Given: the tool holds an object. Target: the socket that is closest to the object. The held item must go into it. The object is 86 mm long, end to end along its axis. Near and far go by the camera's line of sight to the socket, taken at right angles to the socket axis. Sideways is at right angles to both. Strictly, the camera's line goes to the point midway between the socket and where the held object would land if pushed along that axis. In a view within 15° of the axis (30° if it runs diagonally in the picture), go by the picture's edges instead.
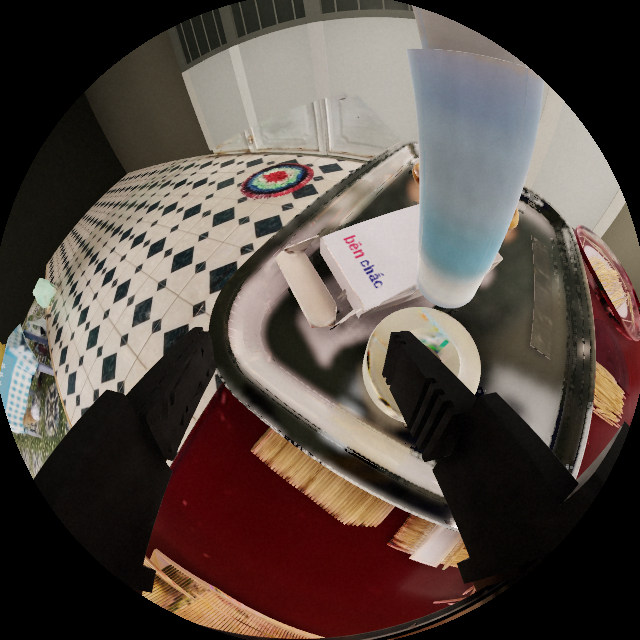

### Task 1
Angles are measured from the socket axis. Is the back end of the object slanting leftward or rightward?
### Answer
It slants leftward.
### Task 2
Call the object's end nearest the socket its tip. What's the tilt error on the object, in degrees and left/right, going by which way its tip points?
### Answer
5.9° right
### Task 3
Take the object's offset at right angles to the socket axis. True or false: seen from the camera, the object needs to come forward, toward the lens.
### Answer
True
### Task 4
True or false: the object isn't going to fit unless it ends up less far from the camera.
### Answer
True
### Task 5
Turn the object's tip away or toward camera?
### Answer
toward
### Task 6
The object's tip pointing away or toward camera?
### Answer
away
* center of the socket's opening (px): (428, 360)
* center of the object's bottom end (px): (447, 279)
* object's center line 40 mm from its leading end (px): (472, 168)
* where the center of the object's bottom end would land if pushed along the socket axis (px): (425, 315)
